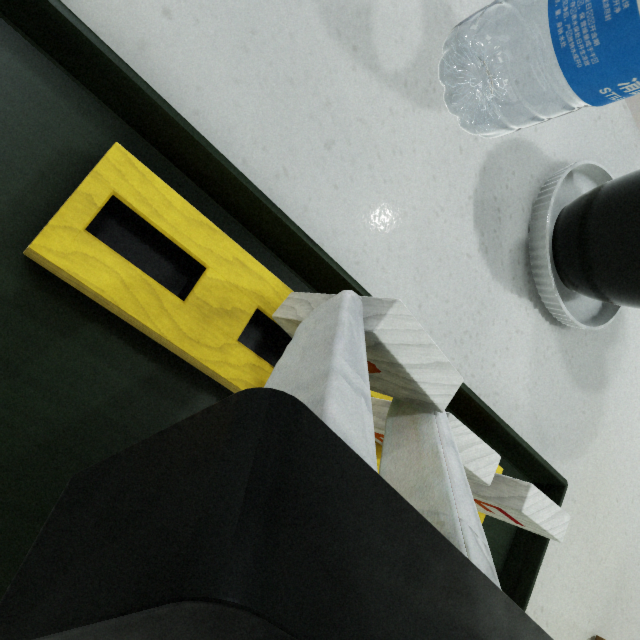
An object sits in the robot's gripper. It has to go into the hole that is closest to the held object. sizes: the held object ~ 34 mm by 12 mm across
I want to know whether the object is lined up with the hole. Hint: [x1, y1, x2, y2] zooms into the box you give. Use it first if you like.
[170, 150, 460, 440]
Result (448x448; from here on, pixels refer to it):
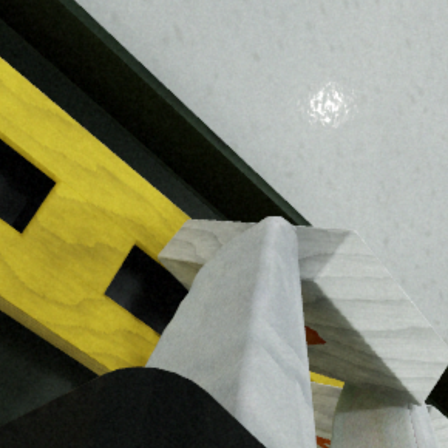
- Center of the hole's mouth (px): (177, 311)
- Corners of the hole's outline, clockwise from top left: (136, 241), (243, 326), (216, 376), (103, 294)
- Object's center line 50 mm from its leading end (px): (366, 316)
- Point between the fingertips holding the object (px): (319, 307)
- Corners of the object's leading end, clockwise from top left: (188, 216), (278, 314), (248, 353), (154, 257)
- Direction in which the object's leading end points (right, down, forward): [-0.53, -0.08, 0.85]
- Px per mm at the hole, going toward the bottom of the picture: 4.3

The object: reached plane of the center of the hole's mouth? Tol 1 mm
No
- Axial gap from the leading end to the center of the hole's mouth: 0.0090 m
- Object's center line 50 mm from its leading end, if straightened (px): (378, 296)
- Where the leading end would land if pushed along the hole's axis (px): (198, 285)

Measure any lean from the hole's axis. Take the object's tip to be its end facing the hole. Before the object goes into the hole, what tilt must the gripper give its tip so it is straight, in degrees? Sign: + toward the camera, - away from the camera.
+3°

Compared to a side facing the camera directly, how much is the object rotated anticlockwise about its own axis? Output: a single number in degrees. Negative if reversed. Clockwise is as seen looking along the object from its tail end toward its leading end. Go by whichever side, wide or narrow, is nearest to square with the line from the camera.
-31

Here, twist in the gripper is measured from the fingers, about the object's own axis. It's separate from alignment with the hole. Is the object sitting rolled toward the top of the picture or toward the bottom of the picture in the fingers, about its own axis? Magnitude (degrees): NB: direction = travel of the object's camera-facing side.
0°

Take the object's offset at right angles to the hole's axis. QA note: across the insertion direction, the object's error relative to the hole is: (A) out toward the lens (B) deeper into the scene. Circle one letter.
B

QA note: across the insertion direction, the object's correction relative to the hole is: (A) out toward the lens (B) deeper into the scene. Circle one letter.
A

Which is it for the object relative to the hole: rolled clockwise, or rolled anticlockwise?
Clockwise

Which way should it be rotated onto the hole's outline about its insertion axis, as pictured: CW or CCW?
CCW
